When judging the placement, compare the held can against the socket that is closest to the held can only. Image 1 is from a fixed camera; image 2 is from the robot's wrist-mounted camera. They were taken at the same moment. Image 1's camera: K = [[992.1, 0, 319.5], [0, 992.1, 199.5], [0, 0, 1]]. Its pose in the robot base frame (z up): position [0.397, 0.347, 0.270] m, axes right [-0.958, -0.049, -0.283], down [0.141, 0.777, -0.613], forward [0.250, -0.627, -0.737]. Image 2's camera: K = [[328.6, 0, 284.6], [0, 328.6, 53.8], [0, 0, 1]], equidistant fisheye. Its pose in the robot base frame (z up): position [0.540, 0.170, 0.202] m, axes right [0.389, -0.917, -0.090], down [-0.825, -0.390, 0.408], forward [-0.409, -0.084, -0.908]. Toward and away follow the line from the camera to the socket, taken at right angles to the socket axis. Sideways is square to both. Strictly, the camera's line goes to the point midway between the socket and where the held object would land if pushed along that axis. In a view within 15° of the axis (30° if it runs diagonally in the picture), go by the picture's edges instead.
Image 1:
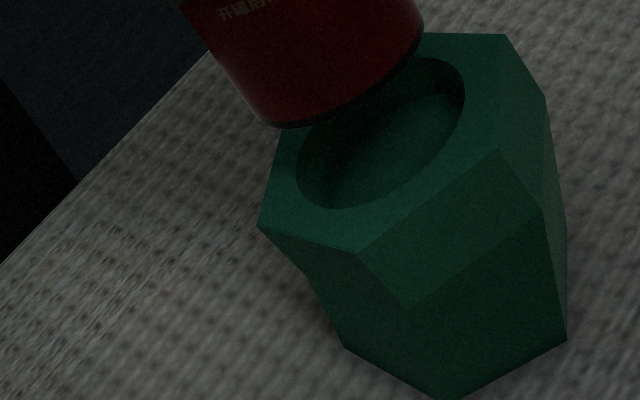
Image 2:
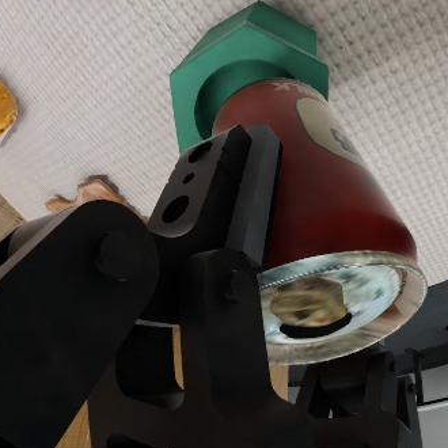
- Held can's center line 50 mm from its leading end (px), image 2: (294, 217)
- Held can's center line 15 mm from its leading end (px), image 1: (310, 20)
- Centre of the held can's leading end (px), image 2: (274, 135)
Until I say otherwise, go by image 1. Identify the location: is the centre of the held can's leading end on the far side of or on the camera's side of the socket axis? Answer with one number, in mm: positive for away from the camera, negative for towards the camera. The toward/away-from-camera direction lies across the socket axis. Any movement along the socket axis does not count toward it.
9.2
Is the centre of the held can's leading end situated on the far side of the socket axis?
Yes
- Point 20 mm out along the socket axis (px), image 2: (252, 132)
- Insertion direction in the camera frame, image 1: [0.56, 0.61, 0.56]
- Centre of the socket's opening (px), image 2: (251, 115)
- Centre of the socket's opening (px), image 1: (376, 130)
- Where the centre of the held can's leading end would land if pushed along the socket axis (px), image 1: (373, 109)
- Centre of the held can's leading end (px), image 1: (336, 63)
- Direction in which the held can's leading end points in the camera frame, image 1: [0.48, 0.68, 0.56]
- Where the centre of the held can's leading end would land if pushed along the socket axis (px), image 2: (271, 119)
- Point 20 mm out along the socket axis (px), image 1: (336, 80)
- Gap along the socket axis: 18.9 mm
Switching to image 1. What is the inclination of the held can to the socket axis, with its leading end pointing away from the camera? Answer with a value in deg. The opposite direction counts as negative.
-1
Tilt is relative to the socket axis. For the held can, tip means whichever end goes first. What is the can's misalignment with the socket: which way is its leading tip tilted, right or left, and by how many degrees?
Left, 6 degrees
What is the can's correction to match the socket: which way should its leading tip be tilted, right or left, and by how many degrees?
Right, 6 degrees
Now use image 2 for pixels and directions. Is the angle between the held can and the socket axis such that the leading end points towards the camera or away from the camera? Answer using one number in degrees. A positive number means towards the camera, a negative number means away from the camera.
6
